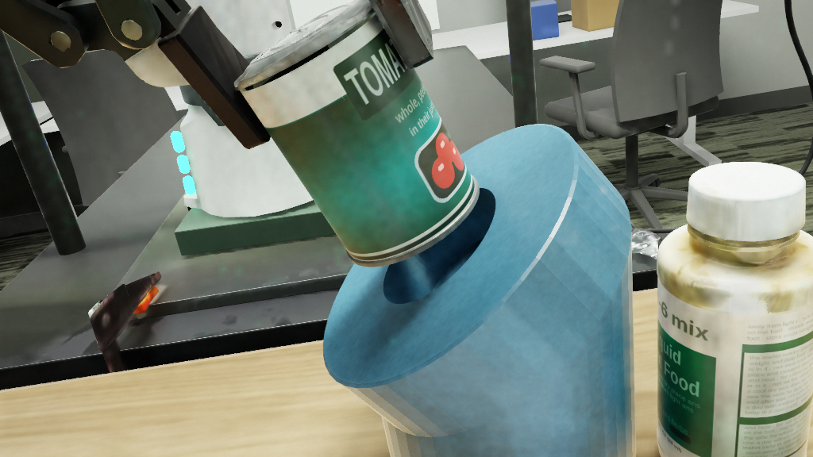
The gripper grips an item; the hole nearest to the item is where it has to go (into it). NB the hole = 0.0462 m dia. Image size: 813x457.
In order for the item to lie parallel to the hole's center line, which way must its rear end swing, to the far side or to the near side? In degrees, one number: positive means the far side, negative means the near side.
4
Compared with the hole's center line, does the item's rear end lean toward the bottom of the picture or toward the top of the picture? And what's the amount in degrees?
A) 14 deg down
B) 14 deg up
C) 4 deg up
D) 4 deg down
B
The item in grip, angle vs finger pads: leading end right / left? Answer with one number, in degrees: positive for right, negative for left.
0
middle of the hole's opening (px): [437, 243]
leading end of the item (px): [412, 219]
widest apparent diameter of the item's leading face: 148 px
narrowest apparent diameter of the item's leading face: 61 px
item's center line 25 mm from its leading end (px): [372, 151]
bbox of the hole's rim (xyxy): [383, 187, 495, 303]
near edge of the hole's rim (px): [461, 267]
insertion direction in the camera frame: [0.68, 0.64, 0.36]
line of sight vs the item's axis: 66 deg
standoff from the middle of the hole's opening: 11.2 mm
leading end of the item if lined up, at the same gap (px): [412, 220]
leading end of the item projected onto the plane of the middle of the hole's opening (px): [437, 242]
